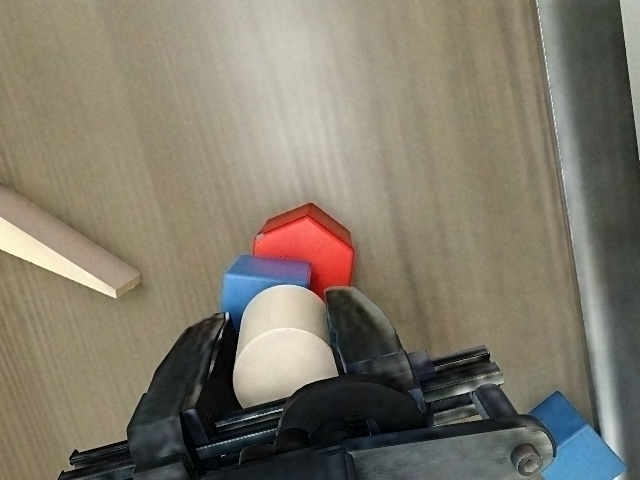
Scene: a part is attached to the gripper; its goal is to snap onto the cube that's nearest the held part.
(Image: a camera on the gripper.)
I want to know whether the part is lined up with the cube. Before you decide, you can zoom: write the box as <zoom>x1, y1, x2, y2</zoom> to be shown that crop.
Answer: <zoom>180, 170, 430, 420</zoom>
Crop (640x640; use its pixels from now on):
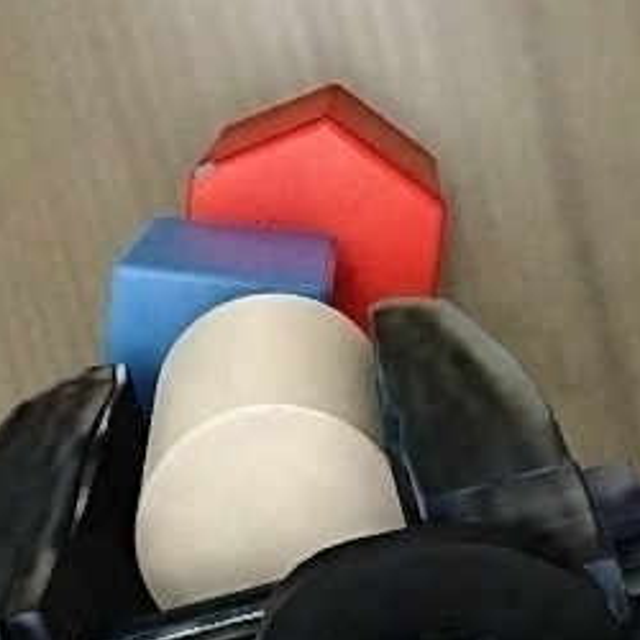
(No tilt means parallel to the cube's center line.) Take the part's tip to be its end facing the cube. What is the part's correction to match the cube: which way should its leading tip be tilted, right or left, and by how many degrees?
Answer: Right, 7 degrees
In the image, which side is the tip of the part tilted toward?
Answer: Left
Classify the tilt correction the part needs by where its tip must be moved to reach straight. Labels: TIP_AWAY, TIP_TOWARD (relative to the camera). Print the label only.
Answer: TIP_AWAY
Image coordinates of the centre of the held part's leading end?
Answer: [271, 401]
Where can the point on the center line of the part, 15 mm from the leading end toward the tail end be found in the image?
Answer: [270, 465]
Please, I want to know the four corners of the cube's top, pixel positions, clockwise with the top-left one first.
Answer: [108, 259], [331, 287], [303, 513], [89, 487]
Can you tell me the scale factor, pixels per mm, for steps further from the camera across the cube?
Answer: 7.4
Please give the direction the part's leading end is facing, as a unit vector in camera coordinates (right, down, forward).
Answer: [-0.06, -0.31, 0.95]
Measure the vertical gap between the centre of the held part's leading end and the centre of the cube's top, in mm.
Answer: 3.3 mm
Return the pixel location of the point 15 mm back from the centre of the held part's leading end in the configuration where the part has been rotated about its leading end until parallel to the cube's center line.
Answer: [259, 450]
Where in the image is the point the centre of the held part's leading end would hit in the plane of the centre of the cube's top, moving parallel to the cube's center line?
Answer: [273, 392]
